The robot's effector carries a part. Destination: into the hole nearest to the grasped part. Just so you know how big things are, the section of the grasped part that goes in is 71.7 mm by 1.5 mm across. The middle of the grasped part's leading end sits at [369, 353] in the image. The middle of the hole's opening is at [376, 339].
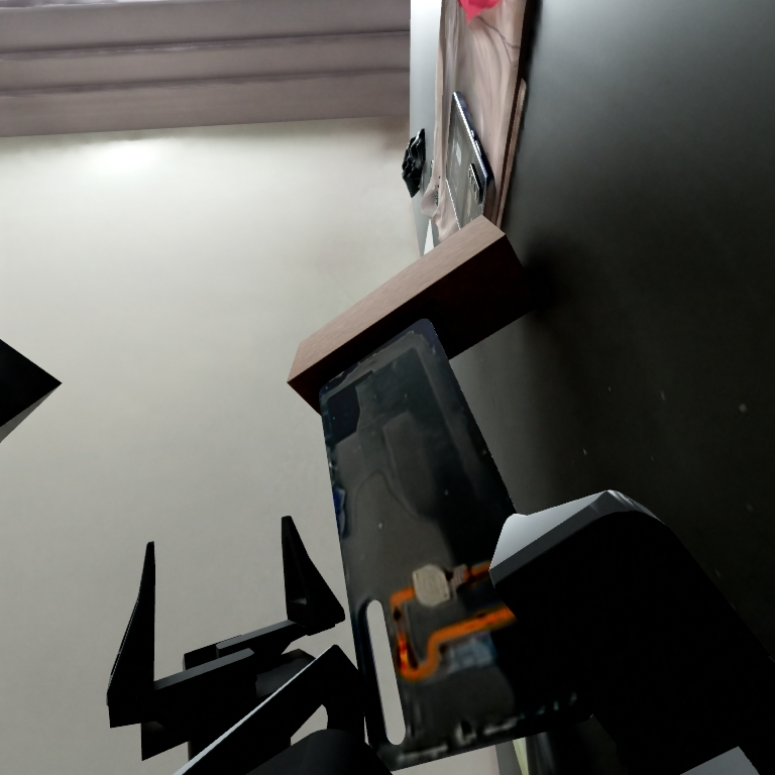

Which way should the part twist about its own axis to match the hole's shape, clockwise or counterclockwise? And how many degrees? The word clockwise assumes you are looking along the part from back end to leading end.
clockwise, 1 deg
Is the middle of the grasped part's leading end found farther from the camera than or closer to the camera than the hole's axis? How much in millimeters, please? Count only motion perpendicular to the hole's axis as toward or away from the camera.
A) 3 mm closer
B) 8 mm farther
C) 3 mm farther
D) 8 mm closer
C
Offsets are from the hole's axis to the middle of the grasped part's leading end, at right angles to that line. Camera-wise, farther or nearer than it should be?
Farther
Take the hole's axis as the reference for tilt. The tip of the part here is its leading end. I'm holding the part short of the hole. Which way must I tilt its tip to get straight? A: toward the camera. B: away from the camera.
B
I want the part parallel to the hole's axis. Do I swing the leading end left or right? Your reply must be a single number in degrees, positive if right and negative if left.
12
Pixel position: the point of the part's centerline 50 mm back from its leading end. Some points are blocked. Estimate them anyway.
[392, 428]
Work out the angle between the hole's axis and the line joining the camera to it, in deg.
26 deg
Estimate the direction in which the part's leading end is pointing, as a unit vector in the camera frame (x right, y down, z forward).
[-0.23, -0.71, 0.67]
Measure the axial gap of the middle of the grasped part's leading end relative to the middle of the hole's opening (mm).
10 mm
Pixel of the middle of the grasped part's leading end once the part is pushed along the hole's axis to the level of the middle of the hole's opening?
[369, 345]
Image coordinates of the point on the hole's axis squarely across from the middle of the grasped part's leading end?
[377, 348]
